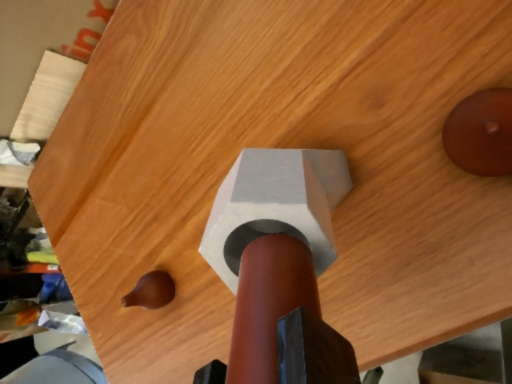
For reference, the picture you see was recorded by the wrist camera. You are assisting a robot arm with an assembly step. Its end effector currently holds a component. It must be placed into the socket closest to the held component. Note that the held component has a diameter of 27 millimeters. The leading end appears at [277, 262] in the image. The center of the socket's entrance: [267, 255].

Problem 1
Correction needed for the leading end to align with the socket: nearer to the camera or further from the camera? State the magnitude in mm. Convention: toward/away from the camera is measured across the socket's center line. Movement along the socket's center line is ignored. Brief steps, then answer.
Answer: Leading end at [277, 262], socket at [267, 255]
Gap along the axis ≈ 0.8 mm
Pushed straight in, it lands at [277, 260]
Its miss has a component of 5.0 px further from the camera
Scale that way ≈ 2.05 px/mm
Offset = 5.0 / 2.05 = 2.4 mm
So: 2.4 mm nearer
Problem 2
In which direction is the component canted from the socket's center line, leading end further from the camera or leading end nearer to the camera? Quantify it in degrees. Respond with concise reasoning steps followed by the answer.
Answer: If it were straight, the component would be seen about 43° from end-on
It's seen about 42° from end-on
Its tail end leans 43 - 42 = 1° nearer to the camera, so its leading end points further from the camera
So: 1 degree further
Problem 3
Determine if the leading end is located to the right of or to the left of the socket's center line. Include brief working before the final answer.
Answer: Leading end at [277, 262], socket at [267, 255]
Gap along the axis ≈ 0.8 mm
Pushed straight in, it lands at [277, 260]
Its miss has a component of 10.3 px to the right
Scale that way ≈ 2.71 px/mm
Offset = 10.3 / 2.71 = 3.8 mm
So: Right
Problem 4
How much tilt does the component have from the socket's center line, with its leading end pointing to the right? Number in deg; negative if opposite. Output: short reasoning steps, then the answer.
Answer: Leading end at [277, 262]
30 mm back along its center line: [277, 332]
If it were straight, that would be at [275, 332]
The difference has a component of 2.4 px to the right
At about 3.41 px/mm, that's 2.4 / 3.41 = 0.7 mm
Its tail end leans asin(0.7 / 30) = 1° that way, so its leading end points to the left
So: -1
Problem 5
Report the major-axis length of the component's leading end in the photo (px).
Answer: 73
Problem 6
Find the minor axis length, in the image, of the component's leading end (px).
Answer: 55
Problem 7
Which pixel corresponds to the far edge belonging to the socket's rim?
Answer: [266, 286]
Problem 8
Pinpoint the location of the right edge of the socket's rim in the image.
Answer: [311, 257]
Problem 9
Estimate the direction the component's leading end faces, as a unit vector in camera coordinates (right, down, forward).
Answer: [0.05, -0.51, 0.86]
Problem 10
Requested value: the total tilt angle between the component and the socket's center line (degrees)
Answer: 1
